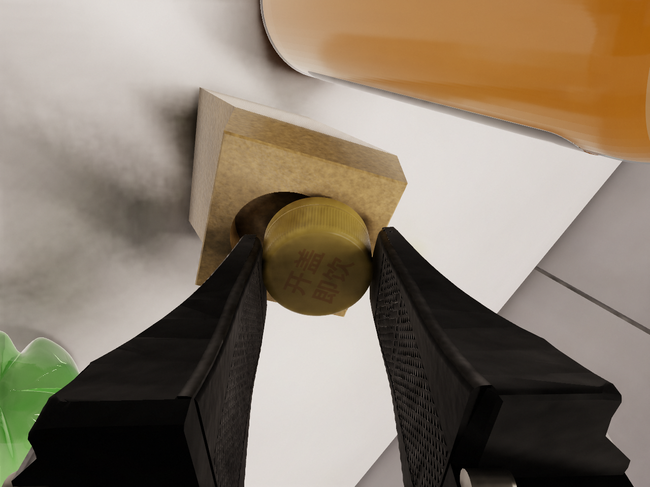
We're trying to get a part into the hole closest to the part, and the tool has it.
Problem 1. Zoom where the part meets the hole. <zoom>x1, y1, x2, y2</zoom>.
<zoom>110, 30, 450, 370</zoom>
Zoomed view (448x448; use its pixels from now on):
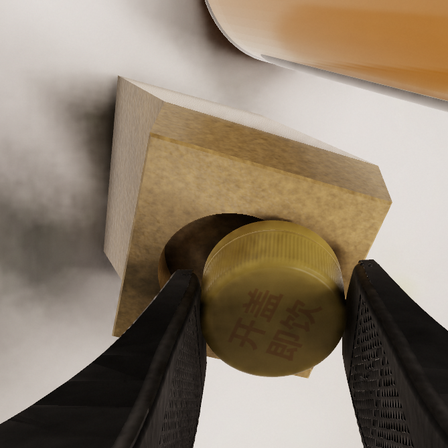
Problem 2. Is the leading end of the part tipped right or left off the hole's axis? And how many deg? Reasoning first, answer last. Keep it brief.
Leading end at [272, 281]
10 mm back along its center line: [273, 306]
If it were straight, that would be at [272, 308]
The difference has a component of 0.6 px right
At about 4.71 px/mm, that's 0.6 / 4.71 = 0.1 mm
Its back end leans asin(0.1 / 10) = 1° that way, so its leading end points left
So: 1° left
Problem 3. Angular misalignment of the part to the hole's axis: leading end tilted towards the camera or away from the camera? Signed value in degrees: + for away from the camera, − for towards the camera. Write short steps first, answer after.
If it were straight, the part would be seen about 35° from end-on
It's seen about 33° from end-on
Its back end leans 35 - 33 = 2° towards the camera, so its leading end points away from the camera
So: 2
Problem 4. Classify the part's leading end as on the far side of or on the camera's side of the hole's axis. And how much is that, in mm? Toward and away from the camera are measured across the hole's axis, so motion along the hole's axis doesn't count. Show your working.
Leading end at [272, 281], hole at [232, 279]
Gap along the axis ≈ 3.8 mm
Pushed straight in, it lands at [272, 271]
Its miss has a component of 9.1 px towards the camera
Scale that way ≈ 3.52 px/mm
Offset = 9.1 / 3.52 = 2.6 mm
So: 2.6 mm to the camera's side
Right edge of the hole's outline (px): [306, 282]
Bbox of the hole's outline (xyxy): [158, 213, 306, 335]
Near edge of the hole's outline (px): [234, 213]
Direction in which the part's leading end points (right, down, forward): [-0.03, -0.55, 0.84]
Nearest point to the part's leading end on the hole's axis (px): [231, 288]
